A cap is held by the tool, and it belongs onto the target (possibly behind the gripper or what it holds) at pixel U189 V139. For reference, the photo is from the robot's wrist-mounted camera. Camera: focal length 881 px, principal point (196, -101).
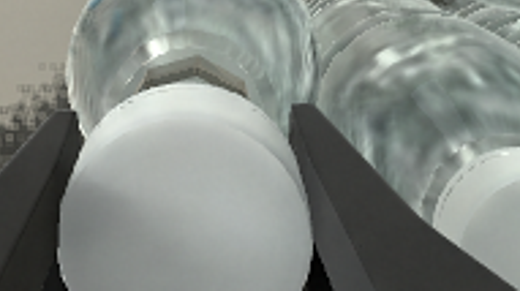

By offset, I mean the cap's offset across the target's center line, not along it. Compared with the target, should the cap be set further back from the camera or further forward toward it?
Further back
